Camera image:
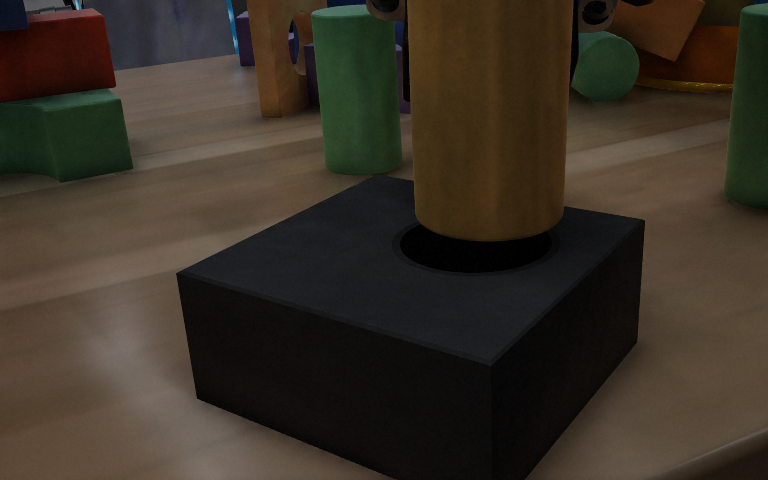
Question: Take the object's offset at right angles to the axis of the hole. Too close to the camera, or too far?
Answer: Too far.

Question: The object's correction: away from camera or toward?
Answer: Toward the camera.

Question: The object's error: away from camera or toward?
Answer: Away from the camera.

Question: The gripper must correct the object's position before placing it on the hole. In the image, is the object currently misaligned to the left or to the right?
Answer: To the right

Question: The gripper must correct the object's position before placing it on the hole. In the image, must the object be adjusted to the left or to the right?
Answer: To the left

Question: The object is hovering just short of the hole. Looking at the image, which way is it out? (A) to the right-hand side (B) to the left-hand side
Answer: A
